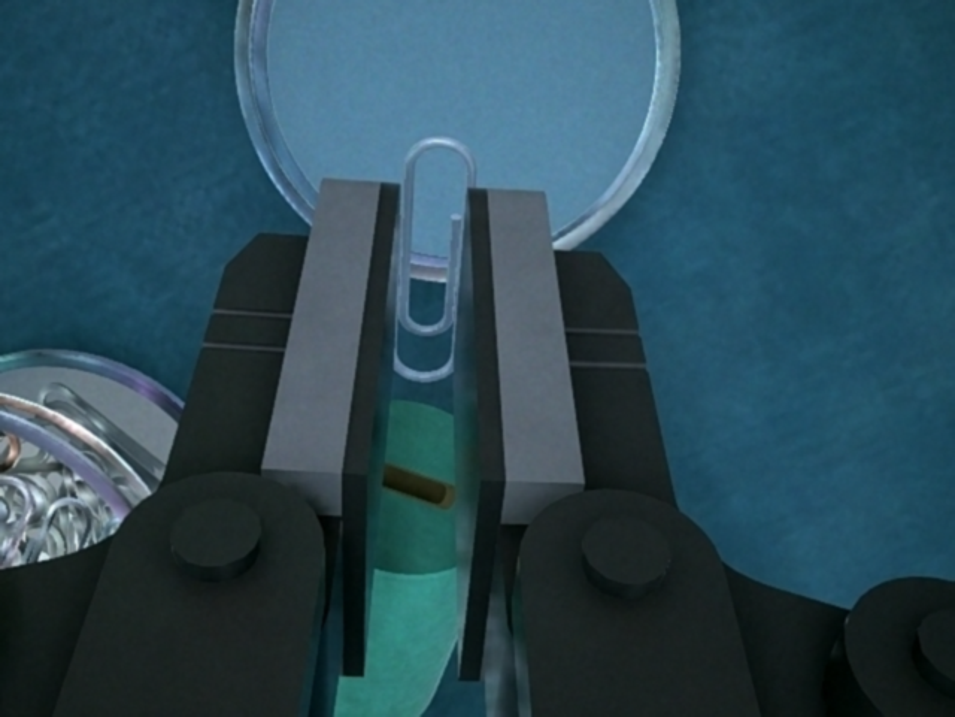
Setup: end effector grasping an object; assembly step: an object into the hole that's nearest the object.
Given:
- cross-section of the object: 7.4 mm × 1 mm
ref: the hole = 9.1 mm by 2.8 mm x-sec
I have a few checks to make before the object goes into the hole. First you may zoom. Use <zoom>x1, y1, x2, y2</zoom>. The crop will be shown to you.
<zoom>130, 50, 580, 500</zoom>
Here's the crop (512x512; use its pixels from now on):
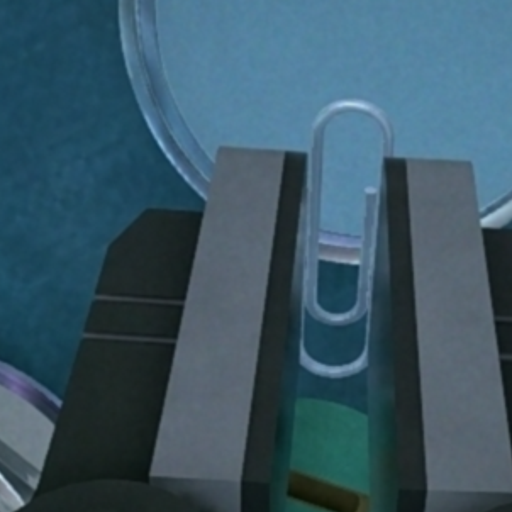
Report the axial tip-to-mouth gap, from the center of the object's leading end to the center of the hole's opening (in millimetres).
12
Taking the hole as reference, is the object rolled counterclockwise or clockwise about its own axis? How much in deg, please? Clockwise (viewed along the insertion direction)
13.3° counterclockwise
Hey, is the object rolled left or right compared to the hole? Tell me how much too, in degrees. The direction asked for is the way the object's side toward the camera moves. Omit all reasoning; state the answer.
13.3° right
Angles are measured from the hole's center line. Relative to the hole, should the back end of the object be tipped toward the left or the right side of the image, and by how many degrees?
Toward the right side, 8.9 degrees
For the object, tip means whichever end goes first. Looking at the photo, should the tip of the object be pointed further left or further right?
It should be pointed further left.
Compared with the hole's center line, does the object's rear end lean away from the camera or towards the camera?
away
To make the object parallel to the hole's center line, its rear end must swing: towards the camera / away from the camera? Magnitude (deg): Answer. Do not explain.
5.2° towards
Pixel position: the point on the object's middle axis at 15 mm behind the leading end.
(340, 239)
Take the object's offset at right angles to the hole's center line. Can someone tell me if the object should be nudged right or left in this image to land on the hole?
It should be nudged right.
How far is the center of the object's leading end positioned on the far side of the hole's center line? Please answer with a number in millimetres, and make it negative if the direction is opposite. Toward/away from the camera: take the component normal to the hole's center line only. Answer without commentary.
4
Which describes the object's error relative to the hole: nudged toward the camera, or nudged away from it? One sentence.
It's nudged away from the camera.
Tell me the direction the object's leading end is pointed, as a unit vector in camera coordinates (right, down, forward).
[-0.07, 0.75, 0.65]
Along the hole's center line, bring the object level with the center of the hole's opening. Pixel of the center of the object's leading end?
(310, 455)
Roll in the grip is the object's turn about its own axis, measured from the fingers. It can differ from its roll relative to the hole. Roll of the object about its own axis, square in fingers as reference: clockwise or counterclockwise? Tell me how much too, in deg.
0.9° clockwise
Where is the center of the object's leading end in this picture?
(332, 375)
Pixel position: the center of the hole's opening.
(312, 491)
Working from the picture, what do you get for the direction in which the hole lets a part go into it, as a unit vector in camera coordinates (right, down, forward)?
[-0.21, 0.66, 0.72]
